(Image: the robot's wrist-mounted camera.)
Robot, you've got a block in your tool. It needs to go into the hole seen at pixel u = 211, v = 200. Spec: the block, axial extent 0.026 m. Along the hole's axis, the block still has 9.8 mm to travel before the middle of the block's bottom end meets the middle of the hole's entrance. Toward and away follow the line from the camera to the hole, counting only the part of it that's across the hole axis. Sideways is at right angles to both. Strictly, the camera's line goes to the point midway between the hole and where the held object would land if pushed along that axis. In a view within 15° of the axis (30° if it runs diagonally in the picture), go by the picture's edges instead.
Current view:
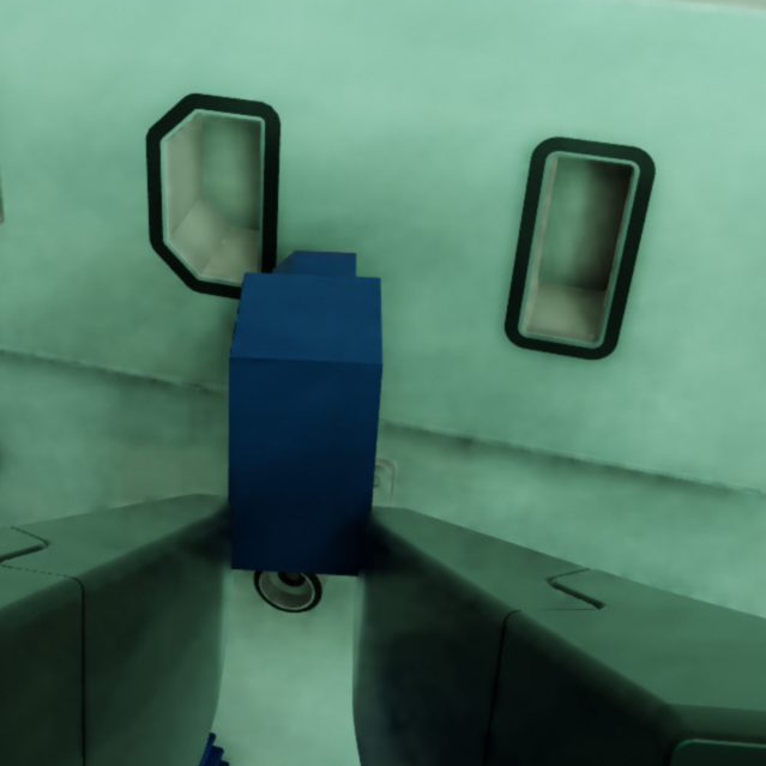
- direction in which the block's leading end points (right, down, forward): [0.10, -0.54, 0.83]
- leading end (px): [311, 328]

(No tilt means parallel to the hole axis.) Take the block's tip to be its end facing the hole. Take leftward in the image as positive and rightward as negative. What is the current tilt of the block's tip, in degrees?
9°

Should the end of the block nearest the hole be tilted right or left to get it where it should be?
right

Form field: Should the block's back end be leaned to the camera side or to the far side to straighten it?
The back end should be leaned 11° to the far side.

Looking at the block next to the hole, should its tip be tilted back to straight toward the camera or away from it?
Its tip should be tilted back toward the camera.
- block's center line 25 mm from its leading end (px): [301, 464]
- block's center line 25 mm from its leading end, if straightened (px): [235, 478]
